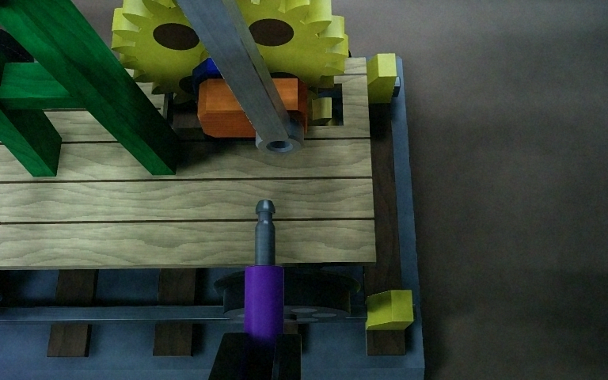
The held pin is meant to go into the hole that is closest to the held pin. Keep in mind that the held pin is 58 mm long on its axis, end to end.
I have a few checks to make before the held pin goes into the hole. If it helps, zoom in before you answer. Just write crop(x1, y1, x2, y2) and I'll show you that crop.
crop(180, 90, 400, 310)
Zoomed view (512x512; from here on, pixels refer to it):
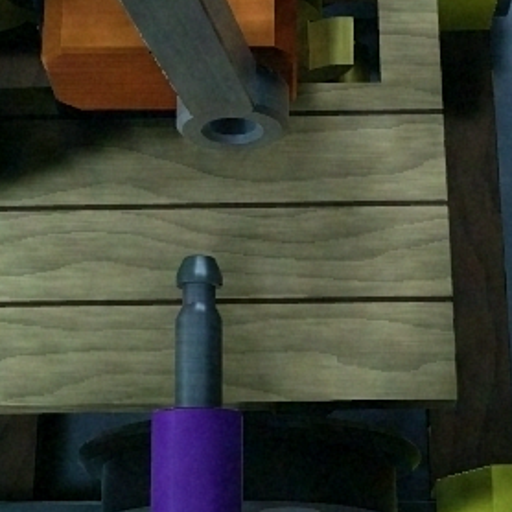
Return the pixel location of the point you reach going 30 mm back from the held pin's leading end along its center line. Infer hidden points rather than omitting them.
(197, 496)
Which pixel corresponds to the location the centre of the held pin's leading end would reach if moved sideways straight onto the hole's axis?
(231, 259)
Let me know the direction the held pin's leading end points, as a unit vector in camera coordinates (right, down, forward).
[-0.01, -0.97, 0.24]
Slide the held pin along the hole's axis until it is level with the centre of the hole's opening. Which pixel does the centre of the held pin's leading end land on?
(201, 129)
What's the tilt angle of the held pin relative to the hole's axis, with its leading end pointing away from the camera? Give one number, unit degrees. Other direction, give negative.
-6
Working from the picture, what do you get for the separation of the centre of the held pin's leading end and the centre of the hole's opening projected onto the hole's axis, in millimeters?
18 mm
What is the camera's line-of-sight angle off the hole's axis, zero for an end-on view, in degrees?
66°
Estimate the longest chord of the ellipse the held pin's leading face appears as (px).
41 px
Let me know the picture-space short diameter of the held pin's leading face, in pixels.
9 px
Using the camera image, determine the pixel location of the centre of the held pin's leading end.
(199, 258)
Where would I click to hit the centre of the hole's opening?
(232, 130)
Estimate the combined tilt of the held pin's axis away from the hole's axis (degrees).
6°
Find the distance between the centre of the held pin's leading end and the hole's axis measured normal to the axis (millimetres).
4 mm
